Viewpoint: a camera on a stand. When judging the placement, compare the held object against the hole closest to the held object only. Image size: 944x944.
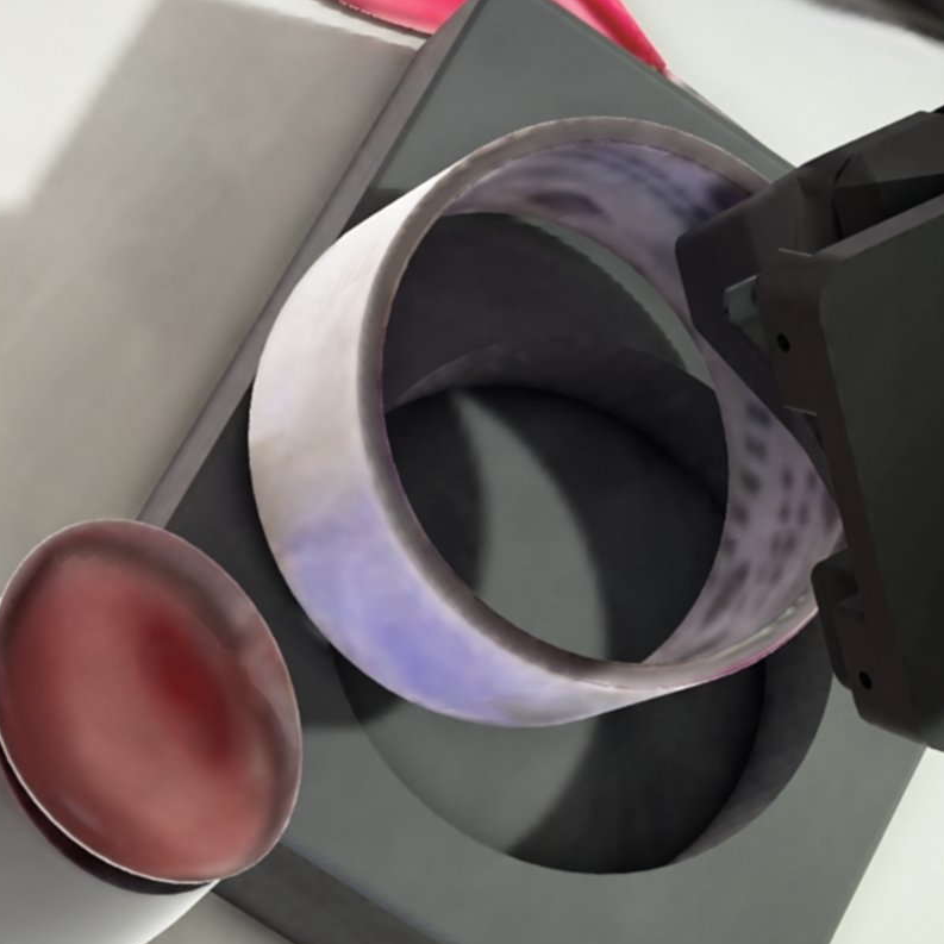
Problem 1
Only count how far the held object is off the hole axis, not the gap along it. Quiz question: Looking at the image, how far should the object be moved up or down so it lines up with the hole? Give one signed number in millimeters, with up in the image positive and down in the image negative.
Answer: -20 mm

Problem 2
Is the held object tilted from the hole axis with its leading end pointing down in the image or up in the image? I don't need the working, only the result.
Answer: Up

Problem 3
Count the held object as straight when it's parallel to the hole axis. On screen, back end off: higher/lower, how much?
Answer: Lower, 4.5°

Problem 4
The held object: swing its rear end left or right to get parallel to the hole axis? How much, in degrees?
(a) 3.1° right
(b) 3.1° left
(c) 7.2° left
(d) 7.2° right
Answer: b
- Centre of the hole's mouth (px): [585, 601]
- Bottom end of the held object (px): [504, 456]
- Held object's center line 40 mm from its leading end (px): [621, 404]
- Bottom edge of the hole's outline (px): [586, 875]
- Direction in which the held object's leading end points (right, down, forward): [-0.40, 0.16, 0.90]
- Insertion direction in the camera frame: [-0.35, 0.24, 0.90]
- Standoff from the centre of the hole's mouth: 4 mm
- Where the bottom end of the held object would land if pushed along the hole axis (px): [493, 464]
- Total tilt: 5.5°
